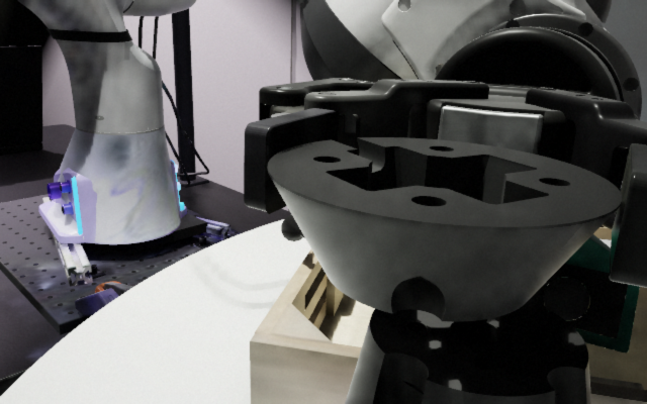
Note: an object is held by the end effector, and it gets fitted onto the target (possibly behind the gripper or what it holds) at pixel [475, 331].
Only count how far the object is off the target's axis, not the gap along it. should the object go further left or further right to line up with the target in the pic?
further right

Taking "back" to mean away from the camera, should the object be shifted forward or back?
forward

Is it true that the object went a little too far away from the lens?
Yes

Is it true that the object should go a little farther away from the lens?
No
